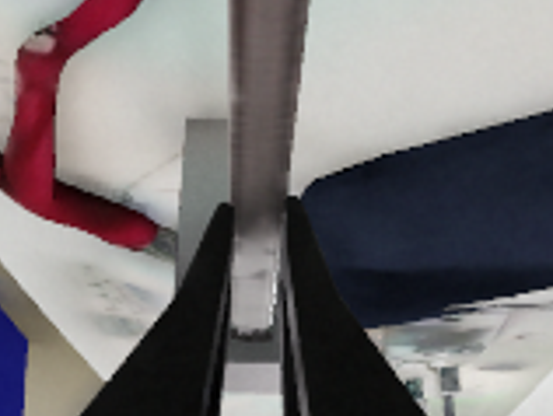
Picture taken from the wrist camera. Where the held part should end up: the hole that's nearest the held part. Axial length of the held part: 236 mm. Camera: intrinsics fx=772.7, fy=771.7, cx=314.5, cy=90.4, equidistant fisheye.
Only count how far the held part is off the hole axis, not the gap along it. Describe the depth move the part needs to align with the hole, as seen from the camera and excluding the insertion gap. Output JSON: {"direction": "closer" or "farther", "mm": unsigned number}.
{"direction": "farther", "mm": 2.2}
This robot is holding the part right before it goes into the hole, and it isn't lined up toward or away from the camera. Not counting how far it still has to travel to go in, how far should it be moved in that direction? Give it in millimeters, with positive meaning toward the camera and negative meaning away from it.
-2.2 mm
